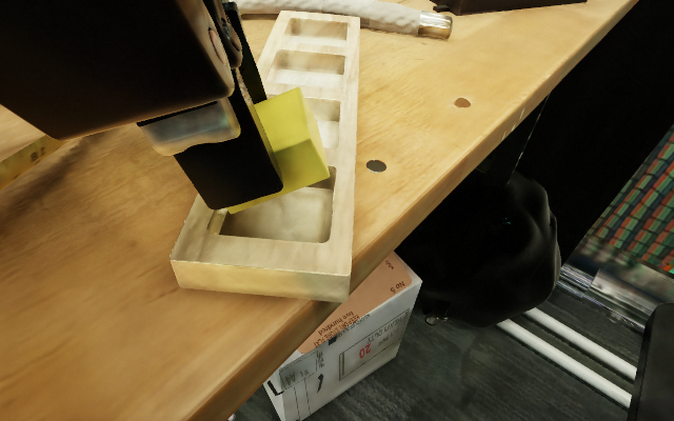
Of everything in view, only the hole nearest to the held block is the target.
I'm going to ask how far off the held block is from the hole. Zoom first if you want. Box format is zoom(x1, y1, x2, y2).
zoom(170, 40, 430, 300)
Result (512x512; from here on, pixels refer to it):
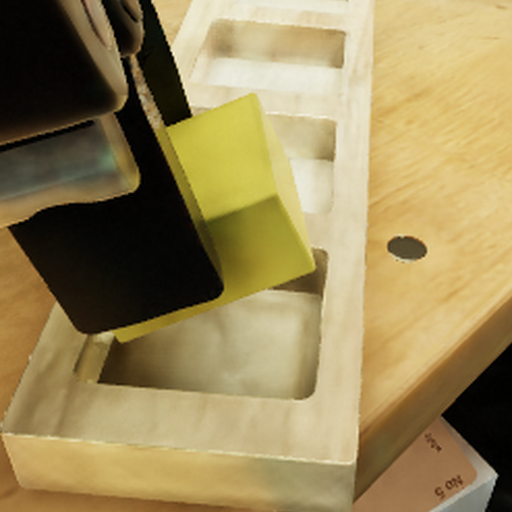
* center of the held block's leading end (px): (211, 250)
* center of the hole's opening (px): (212, 308)
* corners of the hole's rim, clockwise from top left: (129, 231), (329, 249), (314, 403), (69, 381)
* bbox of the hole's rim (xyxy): [69, 231, 329, 403]
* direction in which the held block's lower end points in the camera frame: [0.31, 0.63, 0.71]
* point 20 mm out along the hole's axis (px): (208, 214)
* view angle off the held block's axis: 53.8 degrees
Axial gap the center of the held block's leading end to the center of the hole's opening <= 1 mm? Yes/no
no
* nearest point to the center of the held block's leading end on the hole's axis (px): (210, 248)
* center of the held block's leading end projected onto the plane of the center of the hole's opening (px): (214, 310)
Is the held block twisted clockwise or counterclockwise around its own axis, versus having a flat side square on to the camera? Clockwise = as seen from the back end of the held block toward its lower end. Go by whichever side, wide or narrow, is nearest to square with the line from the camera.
clockwise
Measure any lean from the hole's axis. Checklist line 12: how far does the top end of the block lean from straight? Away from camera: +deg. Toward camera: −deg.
-1.7°
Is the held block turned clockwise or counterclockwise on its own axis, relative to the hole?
counterclockwise
